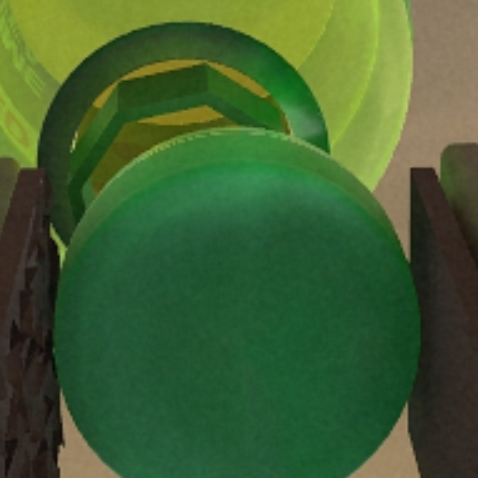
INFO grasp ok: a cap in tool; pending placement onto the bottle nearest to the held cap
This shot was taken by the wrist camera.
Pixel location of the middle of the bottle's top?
(186, 206)

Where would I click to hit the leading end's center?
(233, 288)

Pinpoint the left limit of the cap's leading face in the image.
(65, 305)

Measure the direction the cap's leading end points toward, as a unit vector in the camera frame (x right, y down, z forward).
[-0.09, -0.15, 0.99]

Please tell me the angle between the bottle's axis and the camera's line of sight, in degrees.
19.7°

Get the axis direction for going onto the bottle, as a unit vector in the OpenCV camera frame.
[-0.10, -0.22, 0.97]

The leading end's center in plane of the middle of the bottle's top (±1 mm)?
no

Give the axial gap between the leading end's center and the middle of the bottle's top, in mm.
26.7 mm

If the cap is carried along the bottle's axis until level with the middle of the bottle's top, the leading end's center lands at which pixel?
(221, 188)

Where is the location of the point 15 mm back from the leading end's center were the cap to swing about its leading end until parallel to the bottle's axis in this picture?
(242, 361)

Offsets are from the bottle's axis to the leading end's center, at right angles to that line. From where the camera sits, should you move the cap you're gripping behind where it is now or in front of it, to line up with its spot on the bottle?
Behind

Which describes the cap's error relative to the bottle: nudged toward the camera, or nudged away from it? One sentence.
It's nudged toward the camera.

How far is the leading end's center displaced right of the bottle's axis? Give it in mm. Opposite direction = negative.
3.7

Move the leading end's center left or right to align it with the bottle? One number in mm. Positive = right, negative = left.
-3.7

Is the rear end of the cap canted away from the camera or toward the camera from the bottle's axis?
toward

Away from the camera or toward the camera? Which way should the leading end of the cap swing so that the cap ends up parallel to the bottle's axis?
toward
